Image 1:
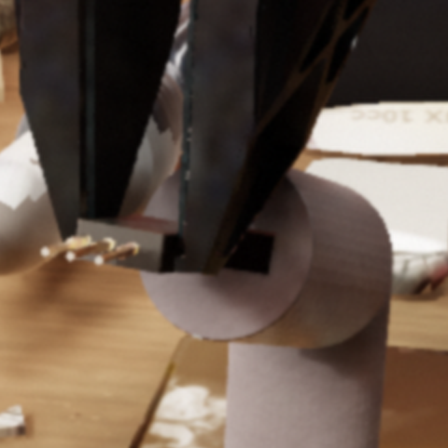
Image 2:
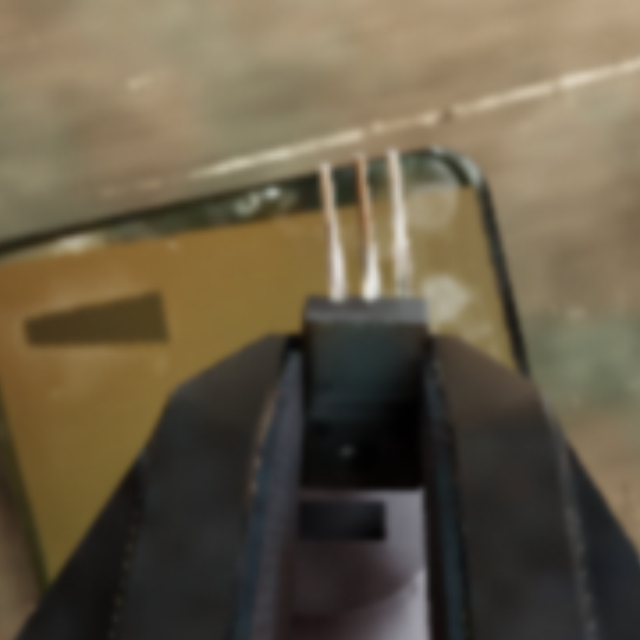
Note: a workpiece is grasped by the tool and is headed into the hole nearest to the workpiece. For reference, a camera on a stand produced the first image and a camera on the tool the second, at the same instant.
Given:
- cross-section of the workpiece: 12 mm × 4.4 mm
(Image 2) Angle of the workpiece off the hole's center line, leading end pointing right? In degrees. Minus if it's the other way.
1
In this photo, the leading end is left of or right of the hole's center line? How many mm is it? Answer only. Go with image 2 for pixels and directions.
3.6 mm right
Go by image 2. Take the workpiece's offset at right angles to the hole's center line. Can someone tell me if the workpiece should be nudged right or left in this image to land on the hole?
It should be nudged left.
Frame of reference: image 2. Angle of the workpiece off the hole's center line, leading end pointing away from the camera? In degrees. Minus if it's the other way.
-6
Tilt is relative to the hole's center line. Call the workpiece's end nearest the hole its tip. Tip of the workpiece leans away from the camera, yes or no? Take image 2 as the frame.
No
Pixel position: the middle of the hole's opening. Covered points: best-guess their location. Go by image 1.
(222, 246)
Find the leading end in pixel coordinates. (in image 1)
(180, 240)
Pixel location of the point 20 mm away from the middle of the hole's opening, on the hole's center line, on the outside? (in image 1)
(161, 233)
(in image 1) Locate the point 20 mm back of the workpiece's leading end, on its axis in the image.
(113, 248)
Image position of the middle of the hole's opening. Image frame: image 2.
(317, 519)
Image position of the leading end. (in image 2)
(356, 475)
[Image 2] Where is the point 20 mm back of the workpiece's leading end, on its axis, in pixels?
(358, 278)
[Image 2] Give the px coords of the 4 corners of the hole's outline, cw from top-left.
(250, 499), (385, 501), (386, 540), (246, 538)
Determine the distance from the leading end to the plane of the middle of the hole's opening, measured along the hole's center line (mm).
5.1
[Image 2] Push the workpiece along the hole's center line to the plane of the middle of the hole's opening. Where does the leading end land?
(356, 518)
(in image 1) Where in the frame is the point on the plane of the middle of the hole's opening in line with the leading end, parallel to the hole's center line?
(195, 244)
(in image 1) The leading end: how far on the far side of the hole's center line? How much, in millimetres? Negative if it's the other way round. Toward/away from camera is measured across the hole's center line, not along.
3.5
